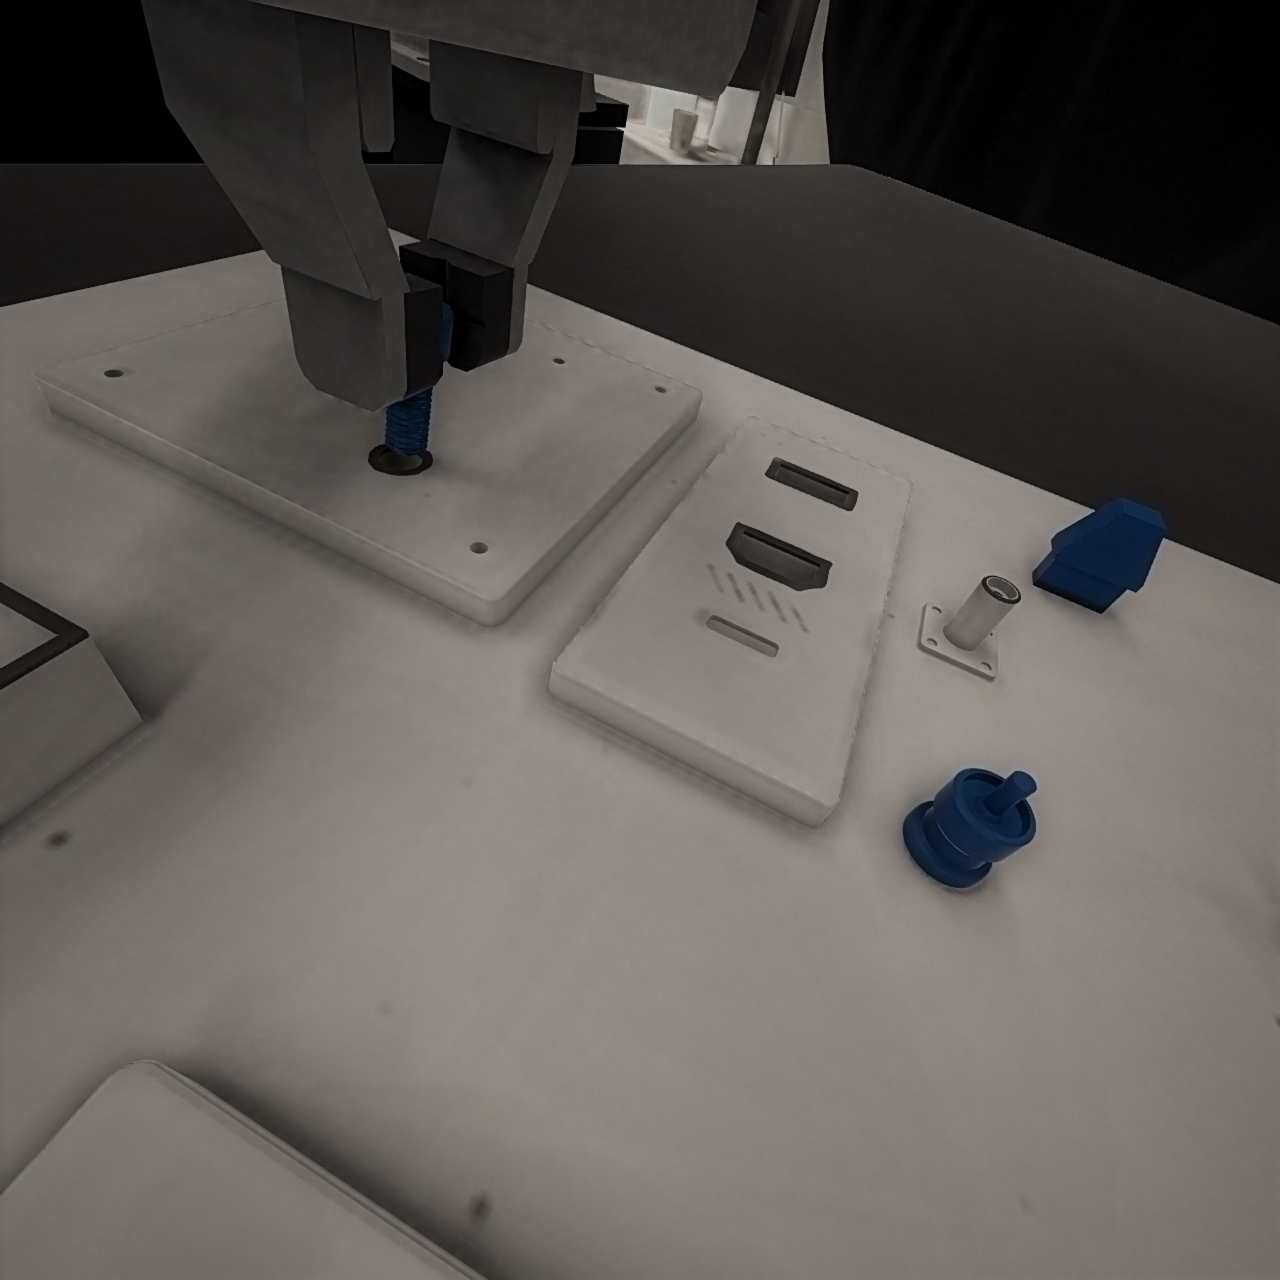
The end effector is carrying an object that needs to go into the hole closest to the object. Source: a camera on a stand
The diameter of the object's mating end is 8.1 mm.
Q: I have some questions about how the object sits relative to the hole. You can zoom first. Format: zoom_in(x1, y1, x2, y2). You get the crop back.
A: zoom_in(330, 360, 470, 500)
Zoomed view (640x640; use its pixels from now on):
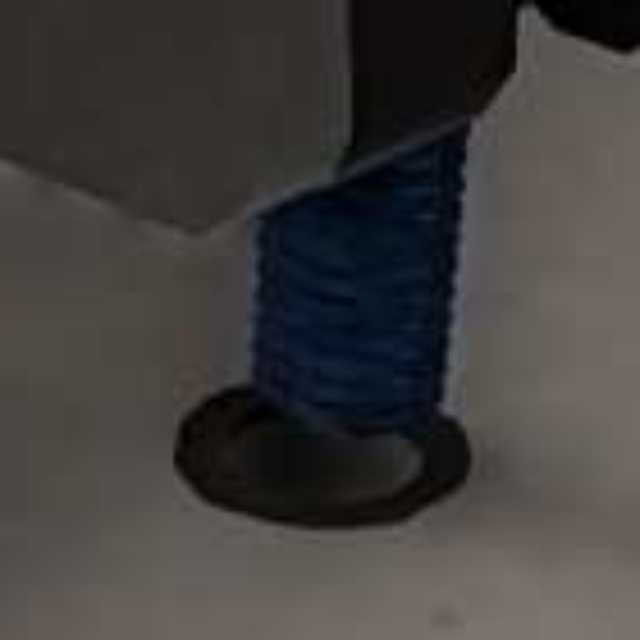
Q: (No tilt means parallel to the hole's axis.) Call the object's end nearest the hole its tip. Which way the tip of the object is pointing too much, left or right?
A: It points too much to the left.
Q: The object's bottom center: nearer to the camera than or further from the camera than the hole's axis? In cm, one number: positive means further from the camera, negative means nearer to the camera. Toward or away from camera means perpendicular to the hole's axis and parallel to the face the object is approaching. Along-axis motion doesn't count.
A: -0.21
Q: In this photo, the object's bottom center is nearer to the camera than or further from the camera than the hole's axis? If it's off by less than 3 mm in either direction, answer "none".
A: none
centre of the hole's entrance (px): (323, 449)
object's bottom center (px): (348, 390)
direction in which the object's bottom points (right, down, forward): [-0.31, 0.66, 0.68]
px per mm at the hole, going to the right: 23.1
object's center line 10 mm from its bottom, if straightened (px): (334, 180)
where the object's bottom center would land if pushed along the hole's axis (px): (354, 476)
